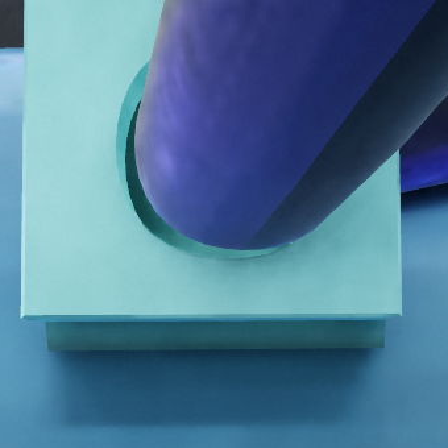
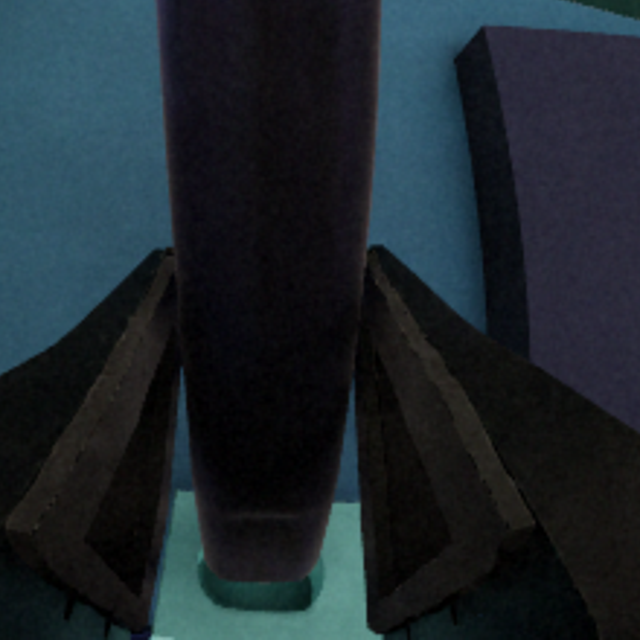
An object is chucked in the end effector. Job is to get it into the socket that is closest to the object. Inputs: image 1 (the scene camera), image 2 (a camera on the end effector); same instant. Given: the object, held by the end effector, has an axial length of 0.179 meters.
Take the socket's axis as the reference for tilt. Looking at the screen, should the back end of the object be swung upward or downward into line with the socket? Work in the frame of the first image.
downward
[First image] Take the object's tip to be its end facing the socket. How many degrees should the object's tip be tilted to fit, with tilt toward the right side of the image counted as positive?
9.0°
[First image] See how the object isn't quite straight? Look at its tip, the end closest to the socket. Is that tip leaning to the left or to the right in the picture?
Left
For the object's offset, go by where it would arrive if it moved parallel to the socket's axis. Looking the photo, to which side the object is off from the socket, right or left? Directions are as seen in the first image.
Right
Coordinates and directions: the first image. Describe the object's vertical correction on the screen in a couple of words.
Move it up
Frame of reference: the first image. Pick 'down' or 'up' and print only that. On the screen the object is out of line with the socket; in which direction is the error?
down
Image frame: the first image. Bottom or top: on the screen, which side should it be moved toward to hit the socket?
top
